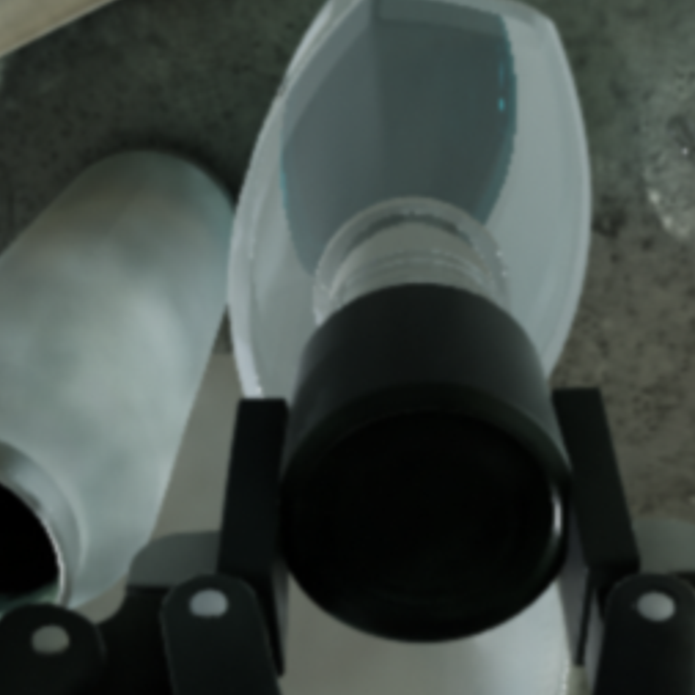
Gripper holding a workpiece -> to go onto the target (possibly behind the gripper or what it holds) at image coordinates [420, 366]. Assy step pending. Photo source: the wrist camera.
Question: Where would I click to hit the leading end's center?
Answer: [418, 399]
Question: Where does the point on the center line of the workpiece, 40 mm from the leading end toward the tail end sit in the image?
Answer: [427, 525]
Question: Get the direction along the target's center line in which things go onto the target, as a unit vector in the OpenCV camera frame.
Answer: [-0.05, -0.24, 0.97]
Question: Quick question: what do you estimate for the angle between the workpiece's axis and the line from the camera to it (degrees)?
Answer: 25.2°
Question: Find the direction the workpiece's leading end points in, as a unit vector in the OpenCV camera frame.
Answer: [-0.05, -0.28, 0.96]
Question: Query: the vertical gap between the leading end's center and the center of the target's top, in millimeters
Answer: 21.0 mm
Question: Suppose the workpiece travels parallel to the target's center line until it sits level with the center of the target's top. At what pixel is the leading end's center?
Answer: [415, 354]
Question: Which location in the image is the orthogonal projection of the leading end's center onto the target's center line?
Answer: [424, 412]
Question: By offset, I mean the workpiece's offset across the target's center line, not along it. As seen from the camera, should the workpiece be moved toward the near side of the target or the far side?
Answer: far
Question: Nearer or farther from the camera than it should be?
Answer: nearer
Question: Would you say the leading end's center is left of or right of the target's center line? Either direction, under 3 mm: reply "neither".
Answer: neither
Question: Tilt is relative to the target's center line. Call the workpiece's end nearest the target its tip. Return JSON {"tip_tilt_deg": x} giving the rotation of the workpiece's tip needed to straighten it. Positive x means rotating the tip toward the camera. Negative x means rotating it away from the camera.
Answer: {"tip_tilt_deg": -2.5}
